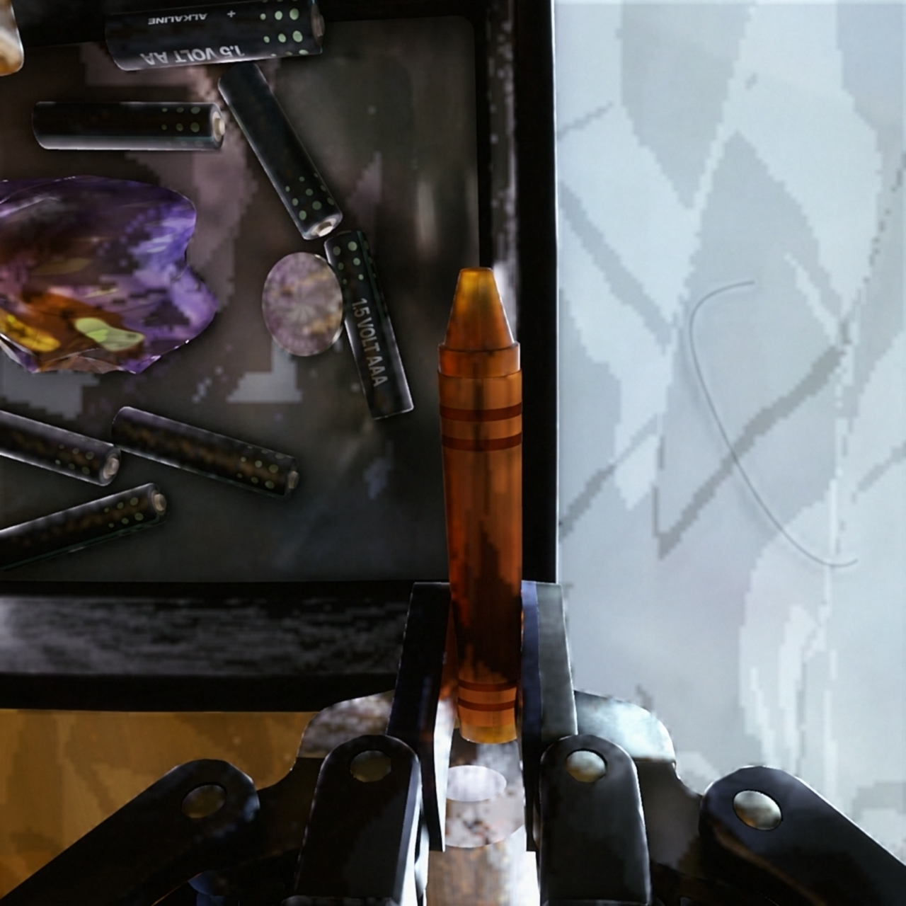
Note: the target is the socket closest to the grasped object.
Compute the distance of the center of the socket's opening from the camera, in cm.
17.5 cm

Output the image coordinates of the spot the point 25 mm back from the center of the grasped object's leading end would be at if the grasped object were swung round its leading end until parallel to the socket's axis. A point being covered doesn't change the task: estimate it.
(487, 634)

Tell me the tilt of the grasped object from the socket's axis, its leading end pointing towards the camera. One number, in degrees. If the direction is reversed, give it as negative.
1

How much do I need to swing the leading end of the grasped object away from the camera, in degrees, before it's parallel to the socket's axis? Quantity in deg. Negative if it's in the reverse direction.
1

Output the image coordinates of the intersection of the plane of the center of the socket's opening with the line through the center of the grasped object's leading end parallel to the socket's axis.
(491, 761)

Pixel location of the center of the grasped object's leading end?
(490, 733)

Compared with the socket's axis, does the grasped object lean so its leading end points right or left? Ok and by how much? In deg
0°

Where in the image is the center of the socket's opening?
(468, 783)

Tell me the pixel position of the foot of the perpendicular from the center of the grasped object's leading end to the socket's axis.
(467, 755)

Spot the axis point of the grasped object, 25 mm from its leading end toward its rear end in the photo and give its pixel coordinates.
(487, 632)

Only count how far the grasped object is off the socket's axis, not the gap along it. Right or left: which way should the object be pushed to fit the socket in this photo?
It should be pushed to the left.

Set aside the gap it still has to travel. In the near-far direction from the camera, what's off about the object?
It's too far from the camera.

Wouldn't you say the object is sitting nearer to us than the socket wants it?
No

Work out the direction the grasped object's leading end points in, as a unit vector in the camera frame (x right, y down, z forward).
[0.04, 0.84, 0.53]

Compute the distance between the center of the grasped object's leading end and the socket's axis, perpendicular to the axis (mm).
6
